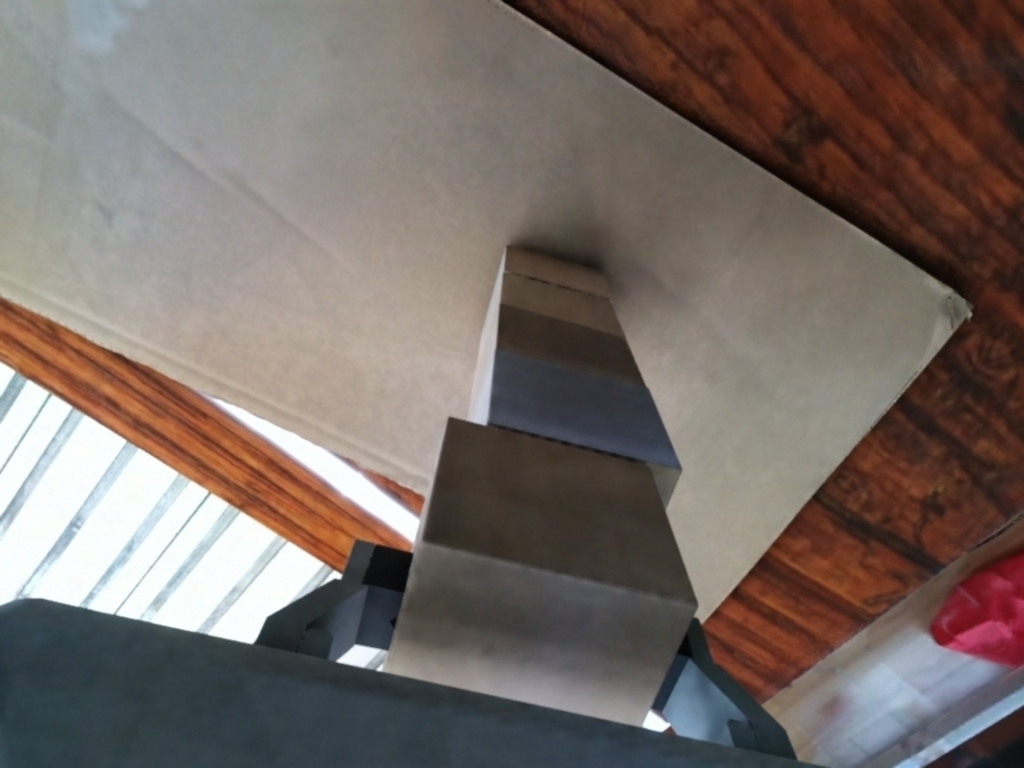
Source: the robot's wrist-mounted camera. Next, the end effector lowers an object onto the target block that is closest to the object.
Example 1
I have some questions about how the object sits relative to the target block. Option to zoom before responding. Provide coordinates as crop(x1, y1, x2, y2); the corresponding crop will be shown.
crop(320, 238, 850, 768)
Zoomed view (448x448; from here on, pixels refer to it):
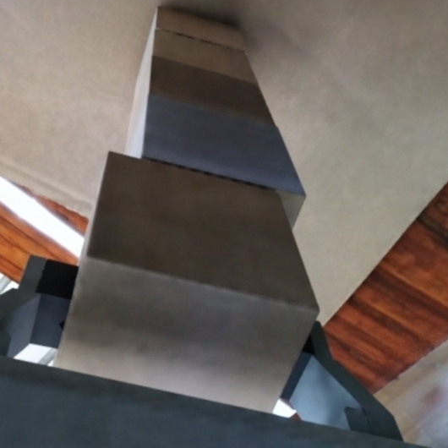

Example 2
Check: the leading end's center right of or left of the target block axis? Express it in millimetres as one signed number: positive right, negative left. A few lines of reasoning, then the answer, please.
Leading end at [169, 246], target block at [199, 248]
Gap along the axis ≈ 3.3 mm
Pushed straight on, it lands at [169, 240]
Its miss has a component of 29.2 px left
Scale that way ≈ 2.83 px/mm
Offset = 29.2 / 2.83 = 10.3 mm
Answer: -10.3

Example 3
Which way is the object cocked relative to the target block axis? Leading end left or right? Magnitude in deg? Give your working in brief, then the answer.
Leading end at [169, 246]
50 mm back along its center line: [172, 351]
If it were straight, that would be at [170, 353]
The difference has a component of 2.0 px right
At about 3.69 px/mm, that's 2.0 / 3.69 = 0.5 mm
Its rear end leans asin(0.5 / 50) = 1° that way, so its leading end points left
Answer: Left, 1°

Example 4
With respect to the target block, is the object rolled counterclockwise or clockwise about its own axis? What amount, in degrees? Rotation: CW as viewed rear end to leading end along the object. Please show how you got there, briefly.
Across its leading end, its midline runs from [87, 226] to [250, 265]
Matched to the target block, that would run from [86, 227] to [250, 264]
So it's rolled about 1° clockwise
Answer: Clockwise, 1°

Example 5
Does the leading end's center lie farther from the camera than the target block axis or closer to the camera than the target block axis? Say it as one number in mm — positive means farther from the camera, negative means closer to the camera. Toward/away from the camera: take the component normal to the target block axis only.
-3.8

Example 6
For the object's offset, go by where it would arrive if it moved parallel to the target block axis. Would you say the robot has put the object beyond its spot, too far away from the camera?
No

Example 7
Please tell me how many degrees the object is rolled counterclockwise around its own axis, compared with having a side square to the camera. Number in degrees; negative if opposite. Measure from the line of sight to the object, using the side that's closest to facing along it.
-17
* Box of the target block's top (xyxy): [99, 154, 308, 331]
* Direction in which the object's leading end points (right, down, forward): [0.00, -0.38, 0.93]
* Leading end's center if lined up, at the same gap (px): [199, 254]
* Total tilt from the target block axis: 1°
